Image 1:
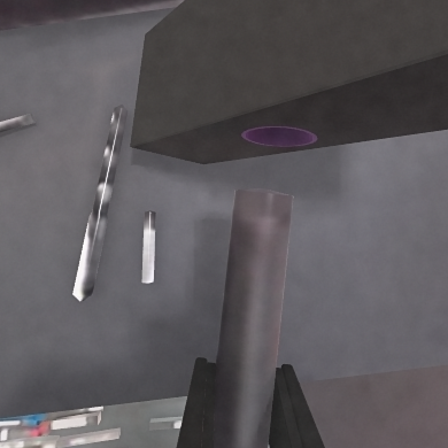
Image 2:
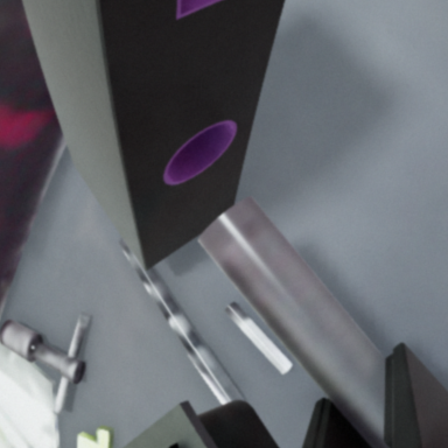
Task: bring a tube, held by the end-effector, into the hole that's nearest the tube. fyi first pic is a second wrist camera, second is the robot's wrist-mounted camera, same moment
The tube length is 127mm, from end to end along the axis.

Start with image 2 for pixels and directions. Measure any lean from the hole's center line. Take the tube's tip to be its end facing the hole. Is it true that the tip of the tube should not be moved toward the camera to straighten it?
Yes

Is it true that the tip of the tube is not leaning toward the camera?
No

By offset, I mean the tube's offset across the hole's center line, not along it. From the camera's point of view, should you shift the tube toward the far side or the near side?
The far side

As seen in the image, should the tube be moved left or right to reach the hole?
Right
